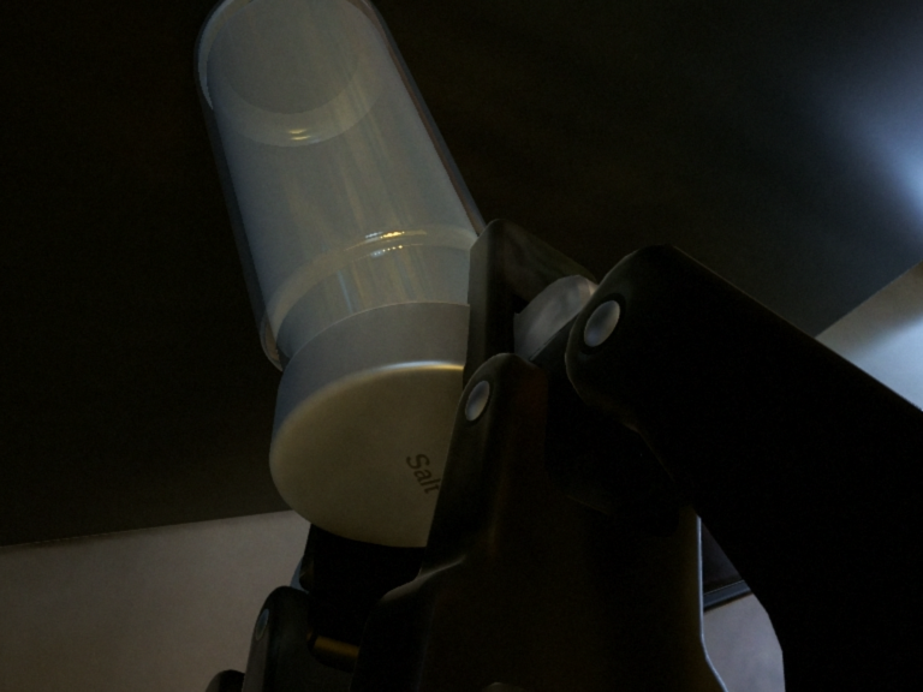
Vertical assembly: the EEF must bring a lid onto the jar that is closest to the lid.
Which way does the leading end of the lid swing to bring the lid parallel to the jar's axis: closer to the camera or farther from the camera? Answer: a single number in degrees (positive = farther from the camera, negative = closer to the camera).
-17
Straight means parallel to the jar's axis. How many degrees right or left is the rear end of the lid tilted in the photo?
12° left.
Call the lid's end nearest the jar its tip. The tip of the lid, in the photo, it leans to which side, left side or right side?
right
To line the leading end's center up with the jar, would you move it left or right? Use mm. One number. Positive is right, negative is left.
0
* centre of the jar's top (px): (392, 323)
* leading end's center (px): (421, 404)
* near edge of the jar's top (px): (365, 250)
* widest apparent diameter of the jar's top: 248 px
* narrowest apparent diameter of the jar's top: 133 px
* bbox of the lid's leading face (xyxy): [277, 297, 559, 484]
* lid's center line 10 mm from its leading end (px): (424, 455)
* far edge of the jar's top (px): (412, 377)
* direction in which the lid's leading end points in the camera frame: [-0.09, -0.70, 0.71]
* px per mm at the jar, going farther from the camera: 3.1
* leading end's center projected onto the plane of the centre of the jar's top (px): (391, 323)
